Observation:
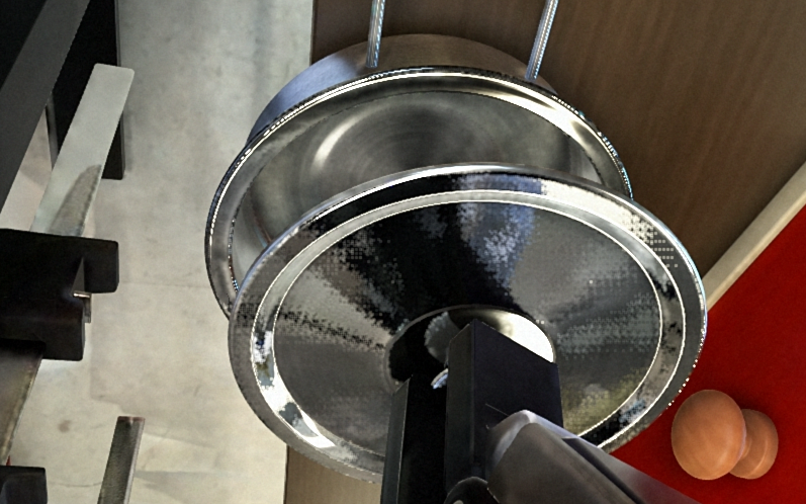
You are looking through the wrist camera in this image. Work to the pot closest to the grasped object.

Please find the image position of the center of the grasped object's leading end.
[468, 351]
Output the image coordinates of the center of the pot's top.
[425, 262]
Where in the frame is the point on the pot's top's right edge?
[636, 223]
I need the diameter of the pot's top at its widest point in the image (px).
434 px
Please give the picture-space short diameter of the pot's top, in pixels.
326 px
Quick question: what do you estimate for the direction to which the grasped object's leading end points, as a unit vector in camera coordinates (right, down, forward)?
[-0.05, -0.67, 0.74]
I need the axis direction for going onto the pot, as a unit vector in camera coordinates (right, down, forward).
[-0.13, -0.66, 0.74]
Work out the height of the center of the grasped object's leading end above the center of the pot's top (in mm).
29.6 mm
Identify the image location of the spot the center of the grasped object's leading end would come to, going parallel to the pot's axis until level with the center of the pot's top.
[449, 258]
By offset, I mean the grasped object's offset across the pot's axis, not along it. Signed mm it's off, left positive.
-5.6 mm
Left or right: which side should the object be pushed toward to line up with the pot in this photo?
left
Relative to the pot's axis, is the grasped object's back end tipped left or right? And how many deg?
left, 5°
